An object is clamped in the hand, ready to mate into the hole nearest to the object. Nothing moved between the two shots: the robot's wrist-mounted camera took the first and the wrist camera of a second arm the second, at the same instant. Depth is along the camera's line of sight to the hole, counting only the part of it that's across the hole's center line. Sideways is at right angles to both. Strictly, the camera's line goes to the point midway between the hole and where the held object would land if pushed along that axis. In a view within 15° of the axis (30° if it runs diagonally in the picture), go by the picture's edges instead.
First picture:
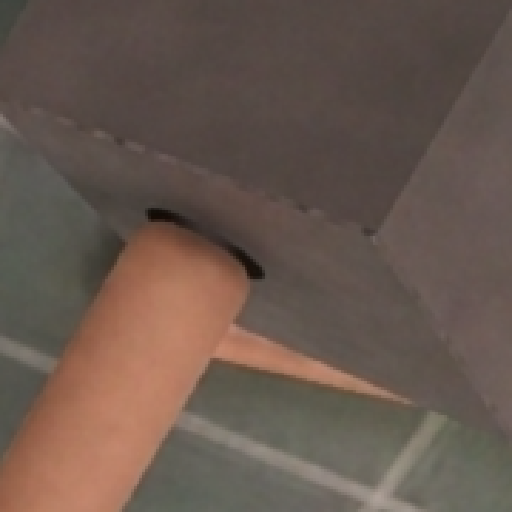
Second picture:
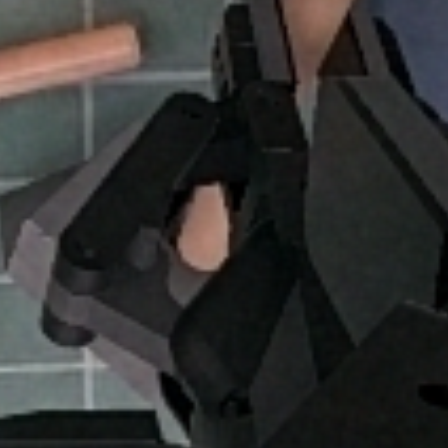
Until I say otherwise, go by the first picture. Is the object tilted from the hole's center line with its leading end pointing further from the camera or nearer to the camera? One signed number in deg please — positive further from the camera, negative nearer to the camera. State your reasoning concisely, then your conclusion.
If it were straight, the object would be seen about 78° from end-on
It's seen about 82° from end-on
Its rear end leans 82 - 78 = 4° further from the camera, so its leading end points nearer to the camera
So: -4

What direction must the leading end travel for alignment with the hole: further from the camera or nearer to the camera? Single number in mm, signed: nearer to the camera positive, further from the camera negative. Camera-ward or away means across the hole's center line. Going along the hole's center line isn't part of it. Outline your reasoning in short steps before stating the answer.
The first picture: leading end at (203,243), hole at (204,244)
The second picture: leading end at (201,252), hole at (191,233)
Let g be the gap along the axis, d the offset away from the first picture's camera, and s the offset to the right in the first picture
s ≈ -0.2 mm
In the first picture it looks 0.0 mm out along the axis: 0.98 g + 0.21 d = 0.0
In the second picture it looks 5.3 mm across the axis (right is positive): -0.71 d - 0.7 s = 5.3
Solving: g = 1.6 mm, d = -7.3 mm
So: -7.3

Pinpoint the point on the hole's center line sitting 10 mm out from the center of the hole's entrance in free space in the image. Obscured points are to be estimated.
(163,313)

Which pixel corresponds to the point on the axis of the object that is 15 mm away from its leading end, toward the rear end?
(139,351)

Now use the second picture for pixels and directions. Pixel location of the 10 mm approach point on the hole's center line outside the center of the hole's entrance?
(200,217)

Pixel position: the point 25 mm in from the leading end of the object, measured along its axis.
(222,205)

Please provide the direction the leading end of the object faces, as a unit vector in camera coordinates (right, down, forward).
[-0.10, 0.67, 0.74]

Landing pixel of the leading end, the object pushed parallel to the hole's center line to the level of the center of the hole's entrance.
(200,254)

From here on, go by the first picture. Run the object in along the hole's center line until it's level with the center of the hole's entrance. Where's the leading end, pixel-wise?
(209,232)

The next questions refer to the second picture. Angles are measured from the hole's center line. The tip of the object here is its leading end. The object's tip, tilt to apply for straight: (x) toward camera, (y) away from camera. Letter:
y

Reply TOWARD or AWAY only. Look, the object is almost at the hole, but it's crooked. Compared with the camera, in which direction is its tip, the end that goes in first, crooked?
TOWARD
